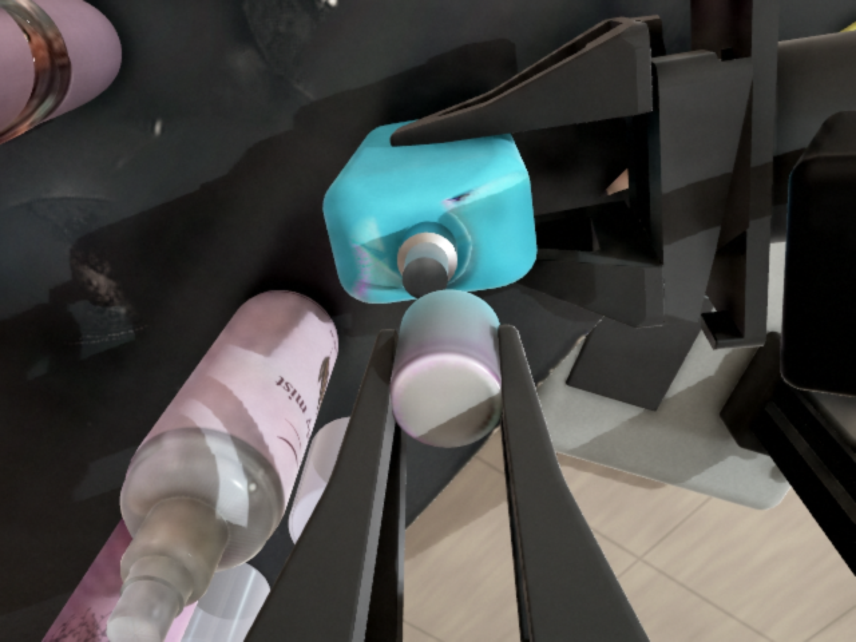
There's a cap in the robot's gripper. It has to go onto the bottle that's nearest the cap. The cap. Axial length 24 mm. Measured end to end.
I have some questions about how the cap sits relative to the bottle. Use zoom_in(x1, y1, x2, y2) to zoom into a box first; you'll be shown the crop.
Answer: zoom_in(320, 190, 590, 460)
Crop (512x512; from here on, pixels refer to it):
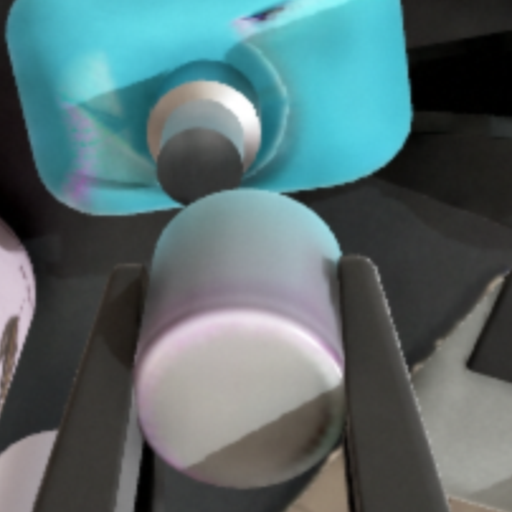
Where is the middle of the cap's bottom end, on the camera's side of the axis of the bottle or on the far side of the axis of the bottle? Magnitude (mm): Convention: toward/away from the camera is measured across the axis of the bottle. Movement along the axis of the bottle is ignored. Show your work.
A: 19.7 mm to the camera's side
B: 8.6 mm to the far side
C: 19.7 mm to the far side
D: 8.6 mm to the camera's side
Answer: Leading end at [247, 274], bottle at [199, 169]
Gap along the axis ≈ 8.9 mm
Pushed straight on, it lands at [247, 240]
Its miss has a component of 68.8 px away from the camera
Scale that way ≈ 7.97 px/mm
Offset = 68.8 / 7.97 = 8.6 mm
Answer: B
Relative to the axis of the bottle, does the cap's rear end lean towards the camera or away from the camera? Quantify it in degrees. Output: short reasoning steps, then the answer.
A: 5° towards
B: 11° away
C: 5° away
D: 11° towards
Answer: Leading end at [247, 274]
20 mm back along its center line: [241, 380]
If it were straight, that would be at [246, 364]
The difference has a component of 16.0 px away from the camera
At about 8.96 px/mm, that's 16.0 / 8.96 = 1.8 mm
Its rear end leans asin(1.8 / 20) = 5° that way, so its leading end points towards the camera
Answer: C
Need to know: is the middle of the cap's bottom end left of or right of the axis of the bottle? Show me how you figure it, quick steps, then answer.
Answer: Leading end at [247, 274], bottle at [199, 169]
Gap along the axis ≈ 8.9 mm
Pushed straight on, it lands at [247, 240]
Its miss has a component of 52.2 px right
Scale that way ≈ 8.65 px/mm
Offset = 52.2 / 8.65 = 6.0 mm
Answer: Right
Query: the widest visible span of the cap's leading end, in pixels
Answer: 191 px
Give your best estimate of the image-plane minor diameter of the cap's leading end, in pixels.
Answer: 163 px
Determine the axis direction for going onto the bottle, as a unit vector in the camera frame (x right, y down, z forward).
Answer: [0.04, -0.42, 0.91]
